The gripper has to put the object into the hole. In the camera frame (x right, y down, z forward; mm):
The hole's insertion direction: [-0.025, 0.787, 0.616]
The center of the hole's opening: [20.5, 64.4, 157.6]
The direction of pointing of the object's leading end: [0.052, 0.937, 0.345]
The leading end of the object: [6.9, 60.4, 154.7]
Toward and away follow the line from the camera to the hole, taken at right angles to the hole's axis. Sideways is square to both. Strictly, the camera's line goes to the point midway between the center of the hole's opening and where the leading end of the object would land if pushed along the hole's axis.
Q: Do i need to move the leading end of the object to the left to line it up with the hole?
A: no
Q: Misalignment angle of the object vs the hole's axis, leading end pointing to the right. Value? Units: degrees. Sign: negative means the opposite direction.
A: 8
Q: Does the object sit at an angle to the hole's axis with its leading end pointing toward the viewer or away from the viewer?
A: toward
